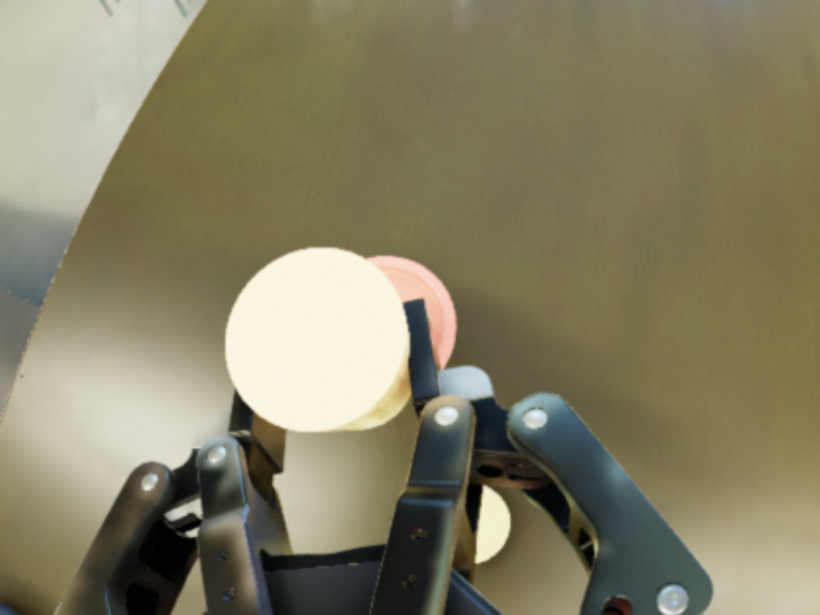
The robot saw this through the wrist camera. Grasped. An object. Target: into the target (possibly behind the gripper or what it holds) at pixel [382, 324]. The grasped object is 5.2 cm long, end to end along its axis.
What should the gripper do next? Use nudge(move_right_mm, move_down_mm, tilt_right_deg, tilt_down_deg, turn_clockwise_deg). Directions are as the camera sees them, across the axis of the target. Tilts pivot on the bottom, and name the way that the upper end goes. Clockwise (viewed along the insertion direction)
nudge(6.1, -20.7, 5, 2, 0)
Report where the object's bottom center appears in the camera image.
[359, 373]
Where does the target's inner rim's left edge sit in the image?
[321, 326]
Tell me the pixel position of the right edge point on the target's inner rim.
[444, 321]
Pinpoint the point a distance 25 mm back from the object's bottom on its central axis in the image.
[339, 358]
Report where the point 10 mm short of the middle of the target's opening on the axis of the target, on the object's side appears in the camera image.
[379, 317]
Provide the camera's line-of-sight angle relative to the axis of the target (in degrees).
14.8
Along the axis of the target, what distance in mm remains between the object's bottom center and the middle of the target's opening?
Hard to tell from nearly end-on: roughly 0 to 20 mm. A side view would settle it.
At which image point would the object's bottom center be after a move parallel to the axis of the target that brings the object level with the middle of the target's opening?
[366, 380]
